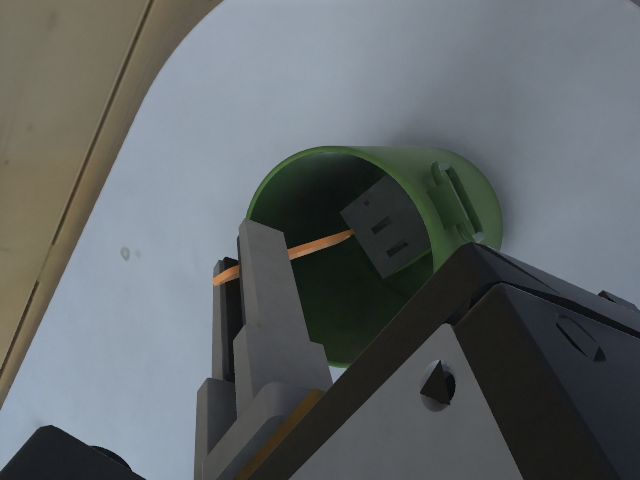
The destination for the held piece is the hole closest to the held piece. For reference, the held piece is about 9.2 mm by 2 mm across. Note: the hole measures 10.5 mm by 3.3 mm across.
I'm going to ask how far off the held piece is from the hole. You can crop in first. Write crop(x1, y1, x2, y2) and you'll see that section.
crop(280, 150, 430, 300)
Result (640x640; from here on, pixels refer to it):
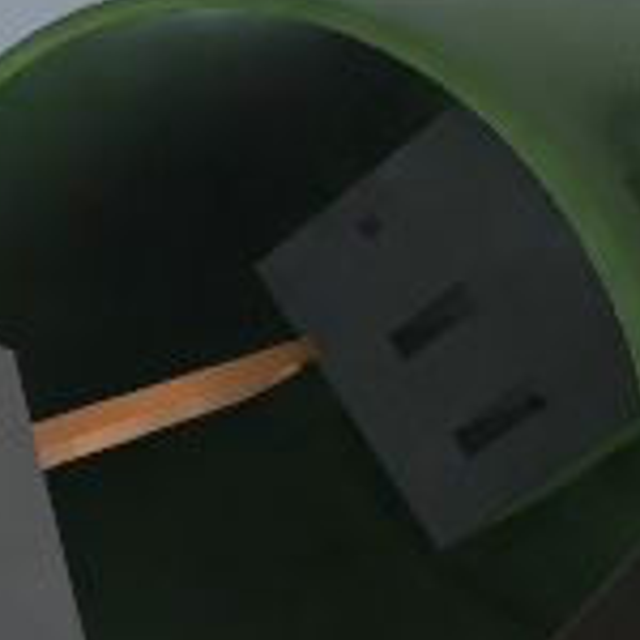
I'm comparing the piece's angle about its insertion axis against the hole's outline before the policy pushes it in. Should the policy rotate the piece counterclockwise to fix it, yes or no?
Yes.
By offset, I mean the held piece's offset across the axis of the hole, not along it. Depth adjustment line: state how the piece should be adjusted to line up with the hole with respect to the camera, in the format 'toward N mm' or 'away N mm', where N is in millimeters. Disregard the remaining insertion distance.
toward 3.7 mm
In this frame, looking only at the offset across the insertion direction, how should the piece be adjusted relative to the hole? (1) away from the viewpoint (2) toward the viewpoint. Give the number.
2
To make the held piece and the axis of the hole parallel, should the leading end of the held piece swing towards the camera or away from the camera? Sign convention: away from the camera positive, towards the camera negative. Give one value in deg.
1
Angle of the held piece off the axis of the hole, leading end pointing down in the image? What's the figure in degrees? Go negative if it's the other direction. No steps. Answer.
-1
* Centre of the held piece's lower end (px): [285, 365]
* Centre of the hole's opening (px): [432, 321]
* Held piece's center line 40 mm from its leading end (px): [40, 446]
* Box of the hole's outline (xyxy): [386, 279, 480, 362]
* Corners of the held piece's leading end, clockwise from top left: [245, 376], [317, 334], [326, 353], [255, 395]
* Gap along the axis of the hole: 25.1 mm
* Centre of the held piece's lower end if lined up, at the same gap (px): [319, 356]
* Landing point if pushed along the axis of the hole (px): [401, 329]
